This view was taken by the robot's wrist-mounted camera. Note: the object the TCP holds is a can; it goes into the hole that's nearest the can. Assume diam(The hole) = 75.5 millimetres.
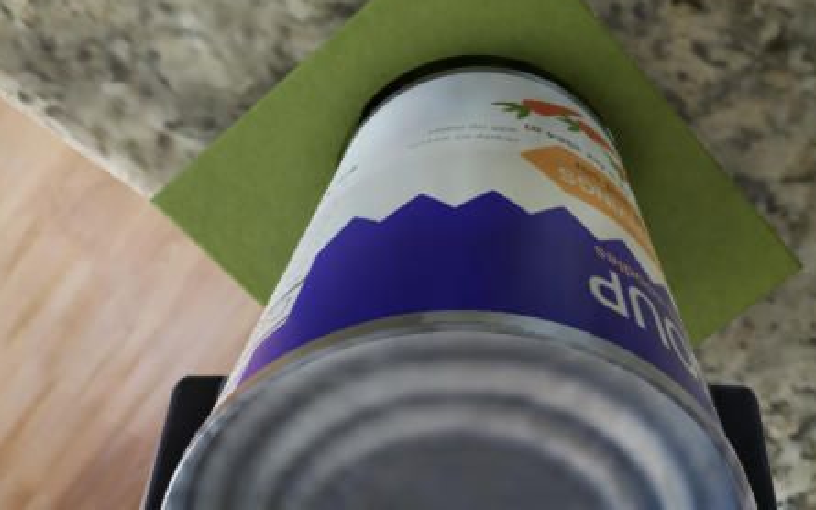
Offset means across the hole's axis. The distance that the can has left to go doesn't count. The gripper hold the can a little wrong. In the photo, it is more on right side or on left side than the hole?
Right side

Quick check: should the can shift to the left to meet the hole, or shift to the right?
It should shift to the left.

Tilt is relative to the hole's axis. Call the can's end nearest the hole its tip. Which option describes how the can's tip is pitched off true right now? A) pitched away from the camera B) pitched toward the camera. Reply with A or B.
B

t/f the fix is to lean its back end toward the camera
true

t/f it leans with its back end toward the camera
false
